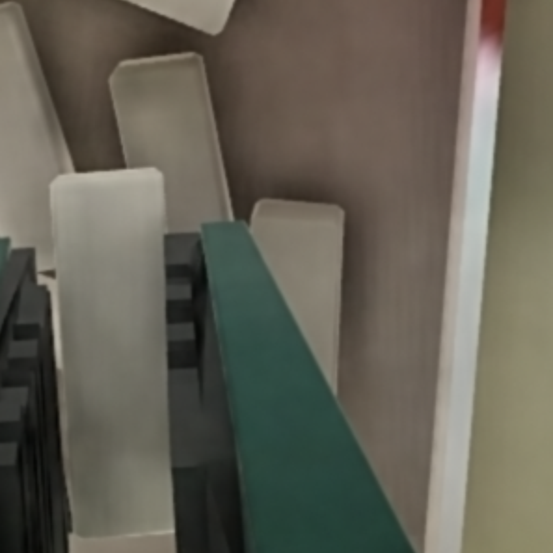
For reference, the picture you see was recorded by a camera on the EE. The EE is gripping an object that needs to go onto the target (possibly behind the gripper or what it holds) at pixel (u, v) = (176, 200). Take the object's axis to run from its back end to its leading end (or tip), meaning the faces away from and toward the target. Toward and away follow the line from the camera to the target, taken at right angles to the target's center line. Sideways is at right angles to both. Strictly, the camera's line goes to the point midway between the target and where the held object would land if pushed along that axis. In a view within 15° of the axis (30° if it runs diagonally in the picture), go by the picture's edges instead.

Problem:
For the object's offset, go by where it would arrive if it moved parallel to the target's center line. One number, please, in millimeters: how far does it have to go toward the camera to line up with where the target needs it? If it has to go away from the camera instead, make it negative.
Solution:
-1.2 mm
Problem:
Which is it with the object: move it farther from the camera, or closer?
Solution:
Move it farther from the camera, 1.2 mm.
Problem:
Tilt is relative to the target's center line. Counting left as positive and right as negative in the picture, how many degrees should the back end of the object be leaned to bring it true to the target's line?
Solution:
2°
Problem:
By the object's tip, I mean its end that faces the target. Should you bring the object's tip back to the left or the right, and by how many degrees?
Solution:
The right, 2°
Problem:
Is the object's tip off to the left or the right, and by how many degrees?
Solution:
The left, 2°
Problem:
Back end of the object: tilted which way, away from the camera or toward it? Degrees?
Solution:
Toward the camera, 24°
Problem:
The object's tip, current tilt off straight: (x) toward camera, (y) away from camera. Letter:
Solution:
y
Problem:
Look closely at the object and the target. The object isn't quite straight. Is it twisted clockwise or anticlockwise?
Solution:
clockwise
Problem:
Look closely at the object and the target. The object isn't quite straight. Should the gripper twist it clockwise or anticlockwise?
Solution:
anticlockwise
